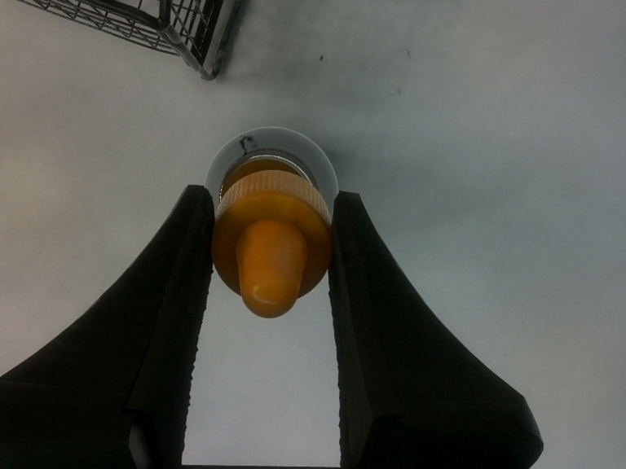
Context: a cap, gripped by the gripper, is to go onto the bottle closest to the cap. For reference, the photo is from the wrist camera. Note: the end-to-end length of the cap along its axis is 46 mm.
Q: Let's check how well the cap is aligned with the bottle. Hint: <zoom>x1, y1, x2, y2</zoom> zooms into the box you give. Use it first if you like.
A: <zoom>160, 100, 400, 340</zoom>
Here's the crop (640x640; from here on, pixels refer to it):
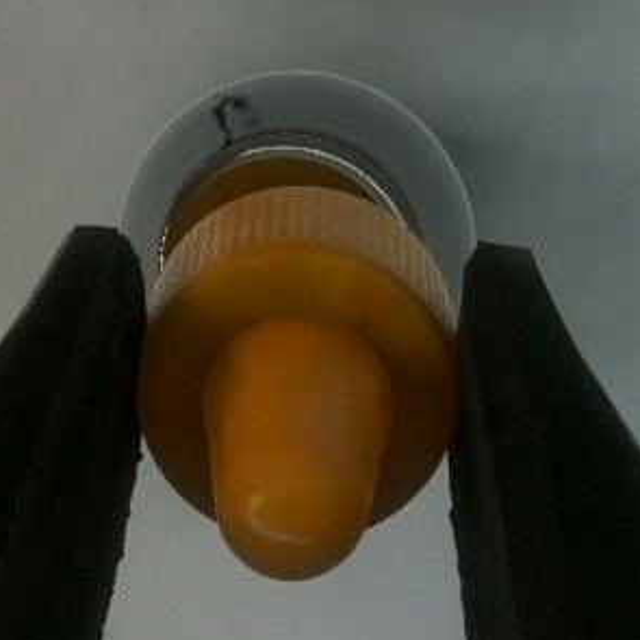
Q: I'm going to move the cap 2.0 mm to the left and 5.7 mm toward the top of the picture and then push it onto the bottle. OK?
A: Not yet. Swing the cap's rear end 14° toward the top of the picture, pivoting on its leading end. Then make that move, and slide it straight on.
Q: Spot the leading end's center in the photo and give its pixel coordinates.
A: (302, 332)
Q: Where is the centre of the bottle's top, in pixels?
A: (284, 274)
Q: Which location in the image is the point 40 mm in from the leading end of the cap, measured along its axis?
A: (292, 501)
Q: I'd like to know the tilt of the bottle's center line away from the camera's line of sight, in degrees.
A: 3°
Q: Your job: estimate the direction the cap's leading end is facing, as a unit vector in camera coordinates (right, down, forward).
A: [-0.05, -0.34, 0.94]
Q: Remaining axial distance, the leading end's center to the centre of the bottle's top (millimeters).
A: Unclear from nearly end-on: about 0 to 9 mm. A side view would settle it.
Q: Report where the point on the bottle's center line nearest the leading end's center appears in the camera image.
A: (282, 277)
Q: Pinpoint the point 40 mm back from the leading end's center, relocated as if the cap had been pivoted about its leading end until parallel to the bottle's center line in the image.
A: (292, 380)
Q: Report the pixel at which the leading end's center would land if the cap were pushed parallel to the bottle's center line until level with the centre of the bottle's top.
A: (303, 327)
